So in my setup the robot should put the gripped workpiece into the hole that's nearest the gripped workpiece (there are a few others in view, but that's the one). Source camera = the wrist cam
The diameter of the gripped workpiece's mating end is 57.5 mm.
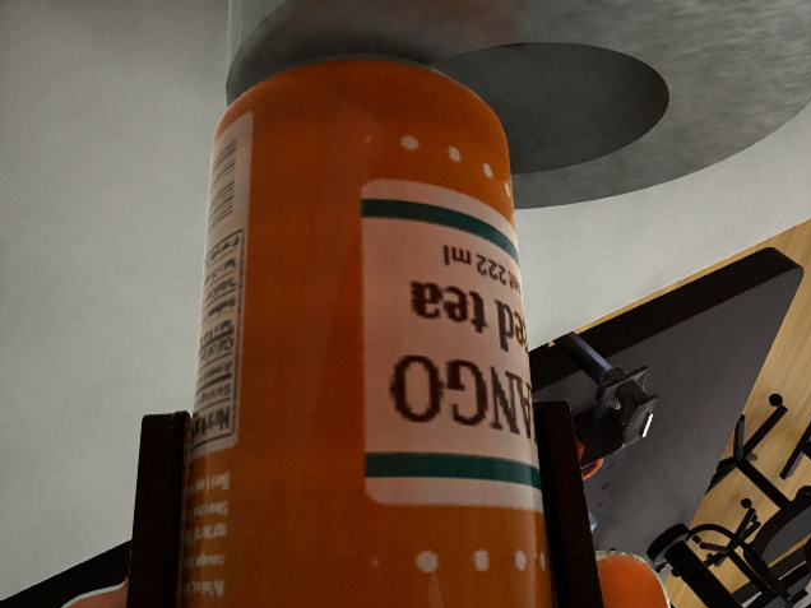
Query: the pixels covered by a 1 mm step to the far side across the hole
2.1

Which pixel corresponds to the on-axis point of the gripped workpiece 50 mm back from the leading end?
[364, 372]

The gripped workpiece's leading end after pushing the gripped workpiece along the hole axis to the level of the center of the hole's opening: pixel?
[361, 111]

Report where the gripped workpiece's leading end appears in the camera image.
[361, 132]

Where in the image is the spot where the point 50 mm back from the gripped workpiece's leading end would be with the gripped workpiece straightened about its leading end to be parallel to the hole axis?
[363, 381]

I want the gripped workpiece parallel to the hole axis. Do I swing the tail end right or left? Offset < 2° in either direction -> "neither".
neither

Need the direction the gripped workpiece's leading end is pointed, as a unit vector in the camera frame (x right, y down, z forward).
[-0.03, -0.93, 0.36]

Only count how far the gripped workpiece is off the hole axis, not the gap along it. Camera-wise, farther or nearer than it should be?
Nearer

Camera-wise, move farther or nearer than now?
Farther

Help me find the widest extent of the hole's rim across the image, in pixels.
298 px

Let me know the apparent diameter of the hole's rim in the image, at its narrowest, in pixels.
130 px

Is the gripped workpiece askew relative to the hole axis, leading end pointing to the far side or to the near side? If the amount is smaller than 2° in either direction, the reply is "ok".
far side

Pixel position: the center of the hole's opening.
[516, 121]

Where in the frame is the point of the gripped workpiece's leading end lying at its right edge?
[483, 125]

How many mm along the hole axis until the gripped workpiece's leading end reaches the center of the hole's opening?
4.6 mm

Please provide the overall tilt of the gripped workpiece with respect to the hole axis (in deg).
10°
